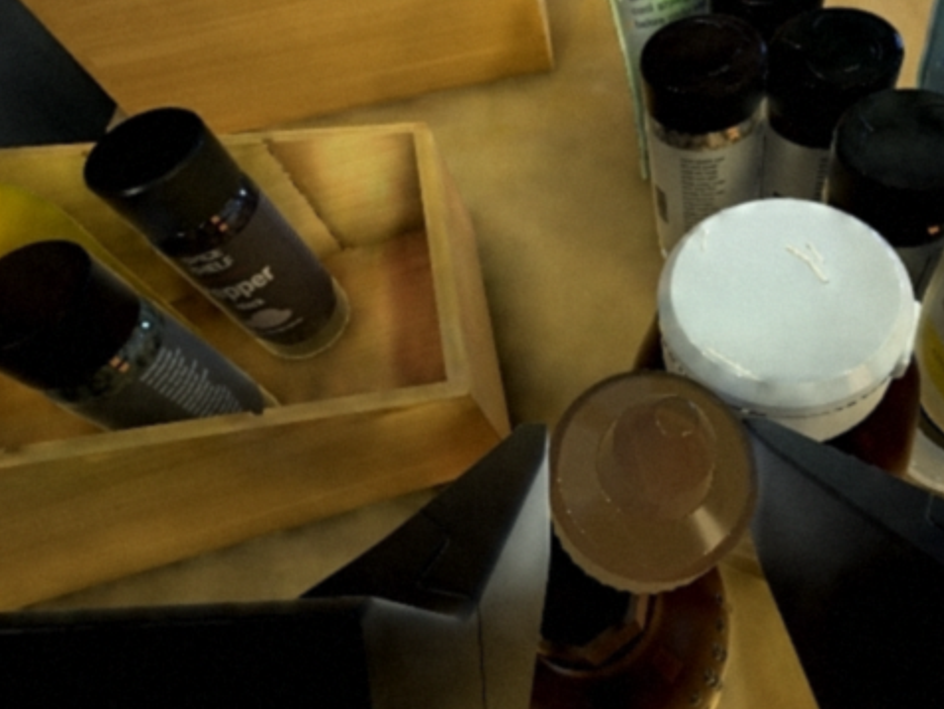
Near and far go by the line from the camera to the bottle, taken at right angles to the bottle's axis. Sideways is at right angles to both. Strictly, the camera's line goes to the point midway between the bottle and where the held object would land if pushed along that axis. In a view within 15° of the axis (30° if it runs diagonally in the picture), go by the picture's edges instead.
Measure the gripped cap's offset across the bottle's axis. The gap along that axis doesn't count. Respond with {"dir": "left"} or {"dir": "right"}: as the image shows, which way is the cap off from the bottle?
{"dir": "right"}
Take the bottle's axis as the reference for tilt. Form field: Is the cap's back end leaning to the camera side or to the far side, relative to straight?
The back end leans 10° to the camera side.
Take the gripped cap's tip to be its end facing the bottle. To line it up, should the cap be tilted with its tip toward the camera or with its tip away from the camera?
Tilt it 10° with its tip toward the camera.
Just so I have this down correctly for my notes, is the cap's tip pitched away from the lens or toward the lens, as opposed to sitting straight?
Away
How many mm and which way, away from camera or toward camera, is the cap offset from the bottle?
4 mm away from the camera.
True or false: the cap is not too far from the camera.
False
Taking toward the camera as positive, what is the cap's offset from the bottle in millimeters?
-4 mm
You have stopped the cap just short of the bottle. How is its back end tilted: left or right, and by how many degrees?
Right, 7°
